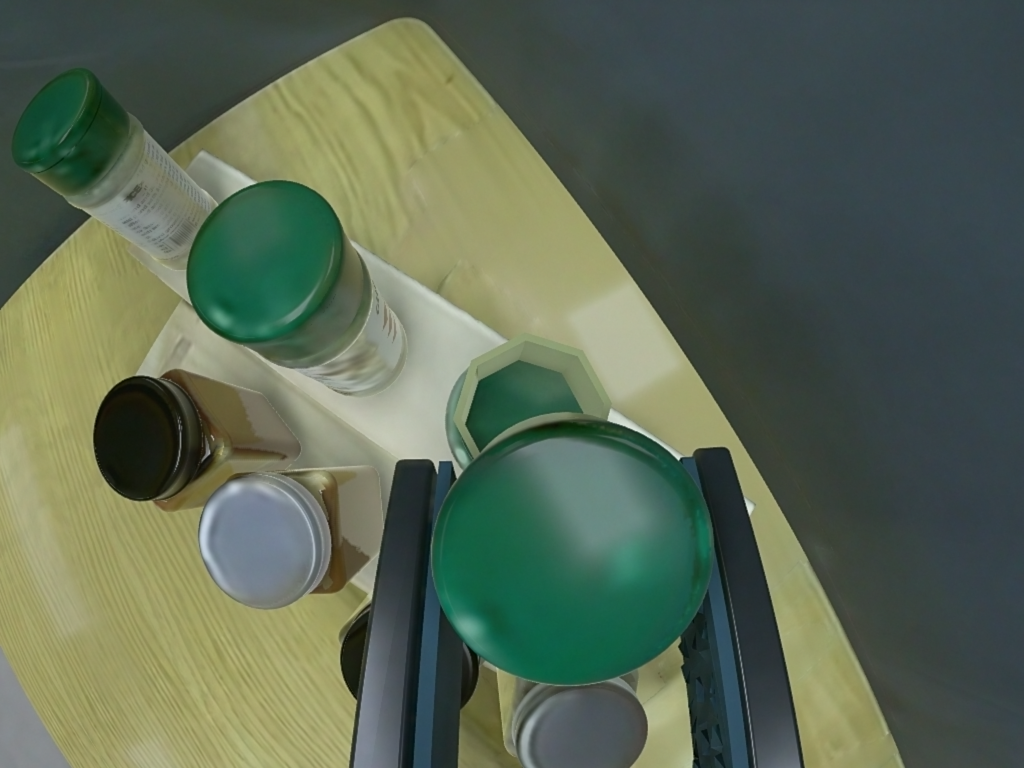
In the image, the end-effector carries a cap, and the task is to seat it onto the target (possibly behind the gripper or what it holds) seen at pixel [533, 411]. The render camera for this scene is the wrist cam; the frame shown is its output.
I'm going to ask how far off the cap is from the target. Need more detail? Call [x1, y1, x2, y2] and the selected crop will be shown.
[250, 198, 820, 768]
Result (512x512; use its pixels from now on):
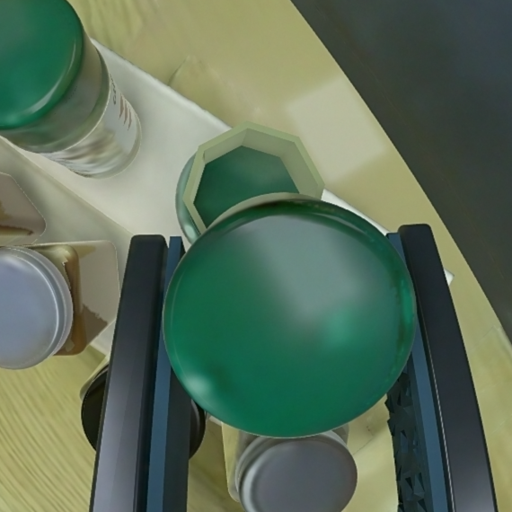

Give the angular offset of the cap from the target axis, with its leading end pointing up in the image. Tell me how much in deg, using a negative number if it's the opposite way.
+8

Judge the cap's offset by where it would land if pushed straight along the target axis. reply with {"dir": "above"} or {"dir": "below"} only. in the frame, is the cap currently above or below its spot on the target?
{"dir": "below"}

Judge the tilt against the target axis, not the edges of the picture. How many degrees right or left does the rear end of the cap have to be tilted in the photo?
5° right.

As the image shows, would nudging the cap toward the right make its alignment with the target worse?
Yes

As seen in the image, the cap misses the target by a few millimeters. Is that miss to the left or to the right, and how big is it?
To the right, 4.0 mm
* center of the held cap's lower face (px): (282, 288)
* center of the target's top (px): (254, 191)
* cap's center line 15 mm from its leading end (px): (288, 314)
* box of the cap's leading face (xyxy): [186, 192, 375, 374]
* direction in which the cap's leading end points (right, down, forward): [0.04, 0.00, 1.00]
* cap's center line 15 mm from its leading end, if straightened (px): (298, 300)
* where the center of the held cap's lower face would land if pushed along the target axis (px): (275, 282)
